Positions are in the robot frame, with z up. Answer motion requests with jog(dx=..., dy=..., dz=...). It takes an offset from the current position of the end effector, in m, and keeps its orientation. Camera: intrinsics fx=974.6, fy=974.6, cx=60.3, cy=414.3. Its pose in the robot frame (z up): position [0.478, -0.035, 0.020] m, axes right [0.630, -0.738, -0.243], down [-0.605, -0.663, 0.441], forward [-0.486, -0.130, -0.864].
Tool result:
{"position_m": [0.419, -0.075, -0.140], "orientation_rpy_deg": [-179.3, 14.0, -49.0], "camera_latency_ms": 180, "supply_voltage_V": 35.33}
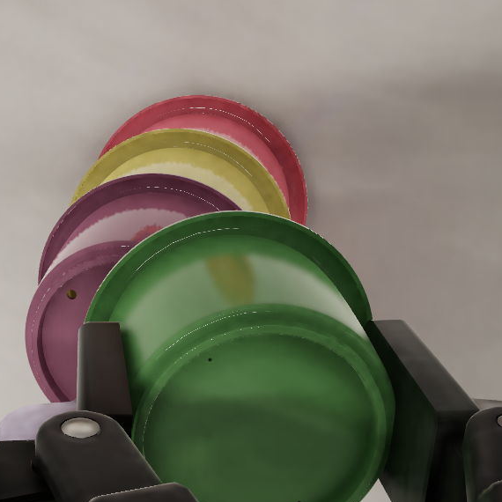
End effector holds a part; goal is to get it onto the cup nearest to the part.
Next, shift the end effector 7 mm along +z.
jog(dx=0.000, dy=0.000, dz=0.007)
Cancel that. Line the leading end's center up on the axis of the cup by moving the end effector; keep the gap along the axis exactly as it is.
jog(dx=-0.021, dy=0.010, dz=0.000)
